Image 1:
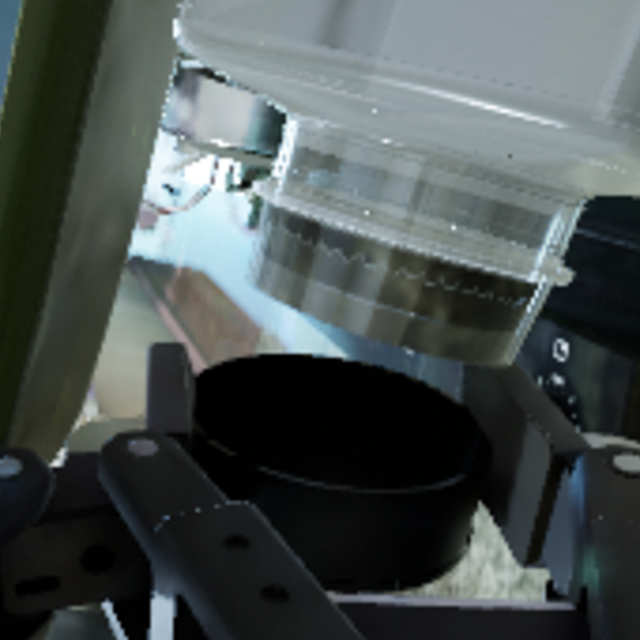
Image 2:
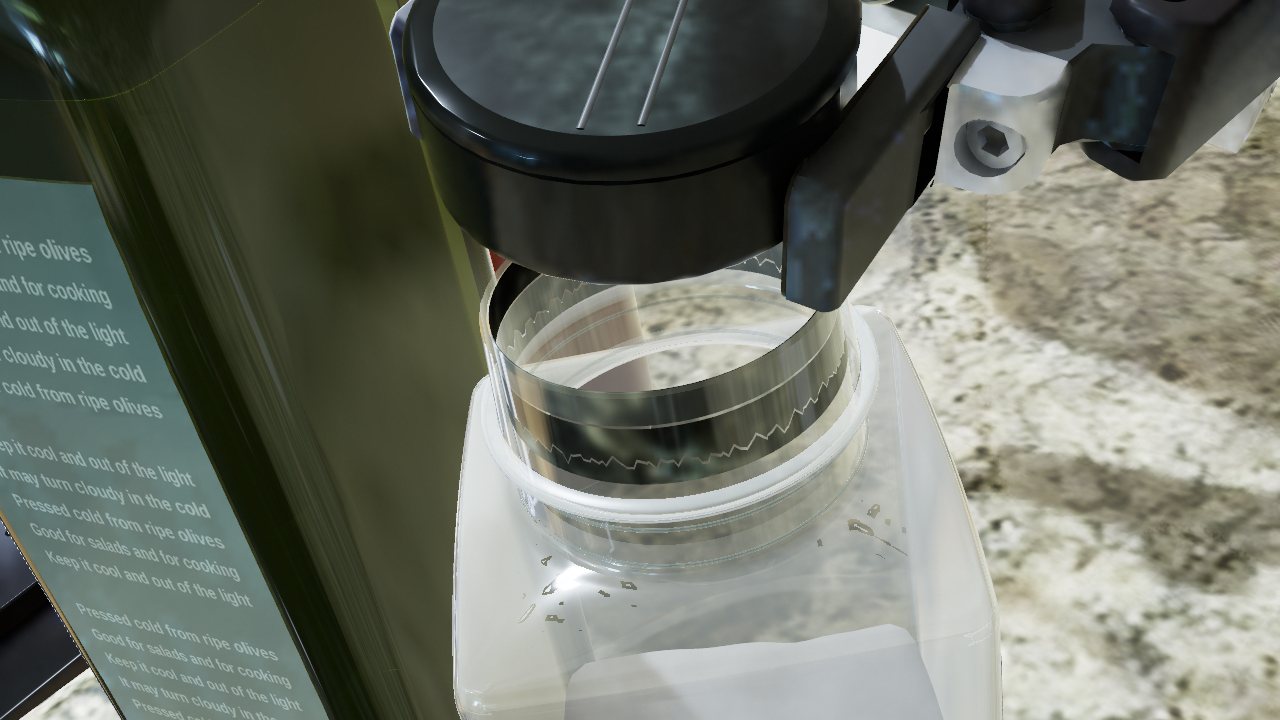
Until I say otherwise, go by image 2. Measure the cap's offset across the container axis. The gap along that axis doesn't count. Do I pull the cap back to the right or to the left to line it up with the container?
left
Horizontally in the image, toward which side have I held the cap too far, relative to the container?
The right.
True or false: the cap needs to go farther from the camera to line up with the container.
False
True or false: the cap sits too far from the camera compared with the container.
True
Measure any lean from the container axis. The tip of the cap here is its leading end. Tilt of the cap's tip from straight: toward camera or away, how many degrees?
Away, 12°
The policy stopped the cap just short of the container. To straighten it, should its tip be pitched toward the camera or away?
Its tip should be pitched toward the camera.
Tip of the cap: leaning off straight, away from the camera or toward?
Away
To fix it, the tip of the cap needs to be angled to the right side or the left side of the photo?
It needs to be angled to the right side.
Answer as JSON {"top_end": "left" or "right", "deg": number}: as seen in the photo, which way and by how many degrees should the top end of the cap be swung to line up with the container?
{"top_end": "left", "deg": 3}
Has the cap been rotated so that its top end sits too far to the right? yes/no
yes
